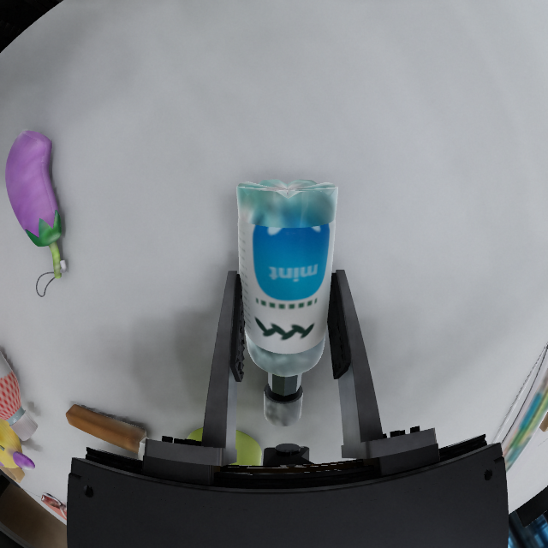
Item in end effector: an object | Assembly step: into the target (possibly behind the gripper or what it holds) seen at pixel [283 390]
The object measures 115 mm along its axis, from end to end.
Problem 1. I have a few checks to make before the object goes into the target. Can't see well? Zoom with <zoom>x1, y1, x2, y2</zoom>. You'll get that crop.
<zoom>210, 240, 390, 420</zoom>
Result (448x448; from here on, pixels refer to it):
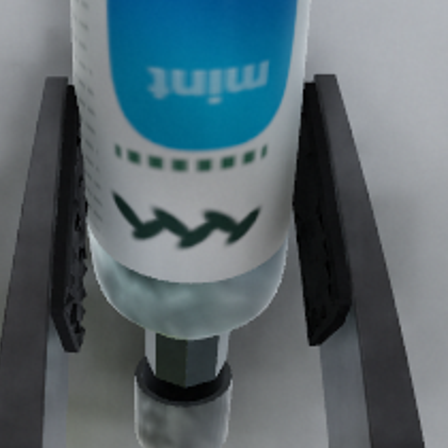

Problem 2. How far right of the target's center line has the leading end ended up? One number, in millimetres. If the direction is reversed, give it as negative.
0.5

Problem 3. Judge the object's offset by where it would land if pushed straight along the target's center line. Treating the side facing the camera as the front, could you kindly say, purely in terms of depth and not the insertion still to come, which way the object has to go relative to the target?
Toward the back

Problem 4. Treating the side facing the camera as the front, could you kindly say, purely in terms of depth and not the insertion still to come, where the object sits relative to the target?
In front of it

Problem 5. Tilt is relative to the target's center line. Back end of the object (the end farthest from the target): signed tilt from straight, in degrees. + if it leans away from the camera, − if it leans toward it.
-9°

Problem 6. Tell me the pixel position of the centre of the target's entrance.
[183, 373]

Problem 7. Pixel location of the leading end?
[186, 357]

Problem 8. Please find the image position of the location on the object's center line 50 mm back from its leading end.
[189, 193]

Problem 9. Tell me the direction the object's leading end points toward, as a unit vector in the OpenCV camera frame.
[0.01, 0.90, 0.44]

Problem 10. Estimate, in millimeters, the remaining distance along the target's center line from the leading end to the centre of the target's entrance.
7.4 mm

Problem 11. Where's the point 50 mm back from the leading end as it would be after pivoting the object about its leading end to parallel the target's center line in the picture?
[192, 174]

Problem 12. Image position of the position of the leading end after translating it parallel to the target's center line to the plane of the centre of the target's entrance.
[185, 378]

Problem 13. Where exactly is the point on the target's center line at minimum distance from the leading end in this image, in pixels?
[184, 352]
